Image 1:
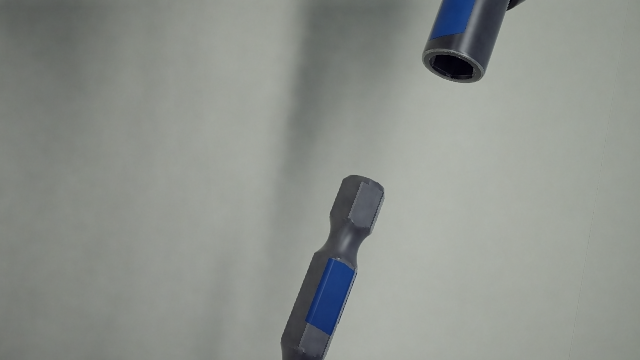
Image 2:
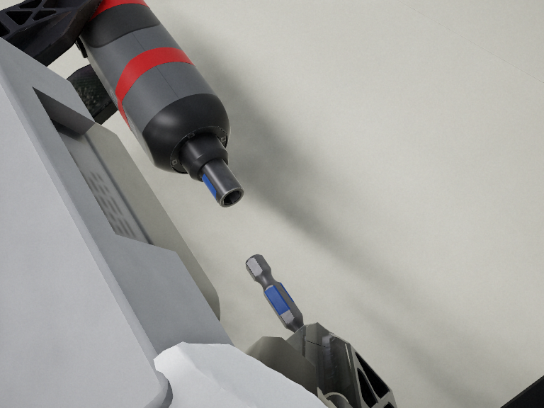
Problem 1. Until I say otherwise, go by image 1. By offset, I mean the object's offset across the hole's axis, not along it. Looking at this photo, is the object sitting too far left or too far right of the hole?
It's sitting too far left.

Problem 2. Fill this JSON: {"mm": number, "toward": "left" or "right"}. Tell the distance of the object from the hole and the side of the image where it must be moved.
{"mm": 6.3, "toward": "right"}

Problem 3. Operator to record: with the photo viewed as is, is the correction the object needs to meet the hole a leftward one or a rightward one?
Rightward

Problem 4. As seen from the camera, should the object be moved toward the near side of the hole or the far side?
far
